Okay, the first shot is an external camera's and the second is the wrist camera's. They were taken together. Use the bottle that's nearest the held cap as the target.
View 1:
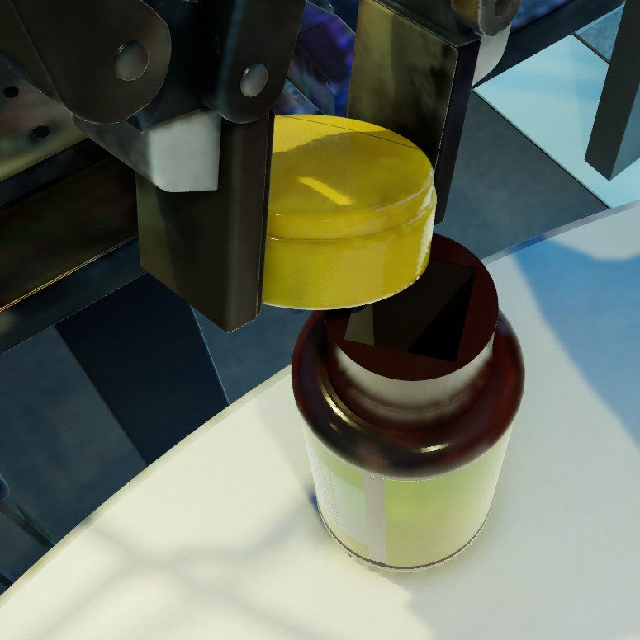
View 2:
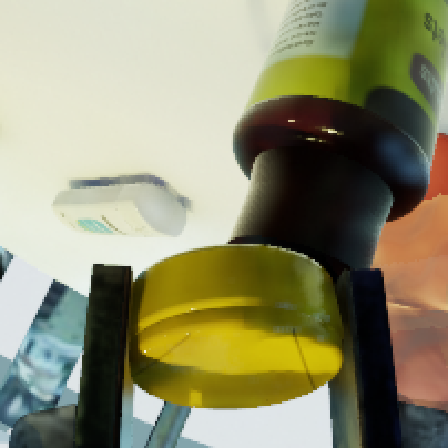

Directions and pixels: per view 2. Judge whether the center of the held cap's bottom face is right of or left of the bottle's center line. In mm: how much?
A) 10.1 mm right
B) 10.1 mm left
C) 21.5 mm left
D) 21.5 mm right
B

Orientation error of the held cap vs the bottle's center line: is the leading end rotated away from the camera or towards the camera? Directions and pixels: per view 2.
Away

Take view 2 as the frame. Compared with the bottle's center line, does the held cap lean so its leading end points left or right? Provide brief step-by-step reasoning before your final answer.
Leading end at (231, 301)
10 mm back along its center line: (233, 346)
If it were straight, that would be at (213, 348)
The difference has a component of 19.0 px right
At about 5.32 px/mm, that's 19.0 / 5.32 = 3.6 mm
Its tail end leans asin(3.6 / 10) = 21° that way, so its leading end points left
So: Left

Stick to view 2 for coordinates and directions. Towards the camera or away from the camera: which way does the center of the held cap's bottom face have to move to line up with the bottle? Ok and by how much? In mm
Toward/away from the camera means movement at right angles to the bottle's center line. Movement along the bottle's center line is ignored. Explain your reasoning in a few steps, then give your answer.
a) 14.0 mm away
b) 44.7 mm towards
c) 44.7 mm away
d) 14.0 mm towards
View 2: leading end at (231, 301), bottle at (294, 269)
View 1: leading end at (314, 246), bottle at (412, 303)
Let g be the gap along the axis, d the offset away from view 2's camera, and s the offset to the right in view 2
s ≈ -10.1 mm
In view 2 it looks 10.0 mm out along the axis: 0.95 g + 0.31 d + 0.01 s = 10.0
In view 1 it looks -17.2 mm across the axis (right is positive): 0.76 d + 0.65 s = -17.2
Solving: g = 15.2 mm, d = -14.0 mm
So: a
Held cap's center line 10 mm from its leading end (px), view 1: (313, 193)
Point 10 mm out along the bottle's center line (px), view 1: (413, 274)
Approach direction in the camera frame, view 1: [-0.09, 0.42, 0.90]
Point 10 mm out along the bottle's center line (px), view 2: (280, 310)
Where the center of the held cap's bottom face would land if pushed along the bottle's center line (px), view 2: (257, 234)
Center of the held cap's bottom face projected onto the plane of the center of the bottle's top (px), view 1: (320, 292)

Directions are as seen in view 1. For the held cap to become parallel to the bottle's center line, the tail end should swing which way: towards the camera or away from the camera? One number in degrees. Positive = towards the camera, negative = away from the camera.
27

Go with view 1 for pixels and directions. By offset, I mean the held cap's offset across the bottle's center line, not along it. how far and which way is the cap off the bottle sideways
17.0 mm left

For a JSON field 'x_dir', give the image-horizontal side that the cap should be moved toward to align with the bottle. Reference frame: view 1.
right
